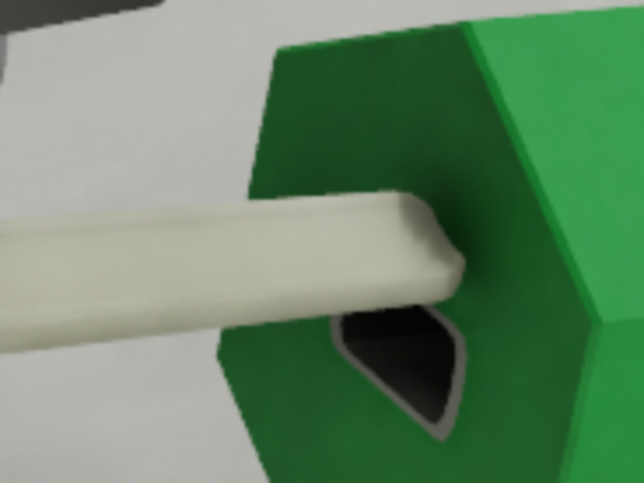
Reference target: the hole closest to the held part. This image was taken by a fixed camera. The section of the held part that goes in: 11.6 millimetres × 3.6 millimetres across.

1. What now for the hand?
Roll the held part 16° anticlockwise, as seen from its tail end. Shift the held part 7.2 mm toward the bottom of the picture and 9.0 mm away from the viewer. Then push it straight in.

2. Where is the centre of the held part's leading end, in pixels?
[443, 244]

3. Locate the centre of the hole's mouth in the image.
[397, 340]

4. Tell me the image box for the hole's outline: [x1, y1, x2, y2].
[341, 259, 454, 423]

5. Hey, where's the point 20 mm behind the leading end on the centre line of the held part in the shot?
[223, 265]

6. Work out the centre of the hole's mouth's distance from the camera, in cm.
68.0 cm

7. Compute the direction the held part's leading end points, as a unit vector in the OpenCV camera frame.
[0.83, -0.08, 0.55]

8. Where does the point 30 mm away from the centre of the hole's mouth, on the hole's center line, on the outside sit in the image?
[73, 376]

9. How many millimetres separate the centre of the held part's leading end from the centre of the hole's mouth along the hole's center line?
0.6 mm

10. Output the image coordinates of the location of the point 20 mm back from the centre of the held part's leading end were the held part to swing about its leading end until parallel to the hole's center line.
[227, 266]

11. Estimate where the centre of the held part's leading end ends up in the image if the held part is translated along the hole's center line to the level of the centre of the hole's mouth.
[449, 243]
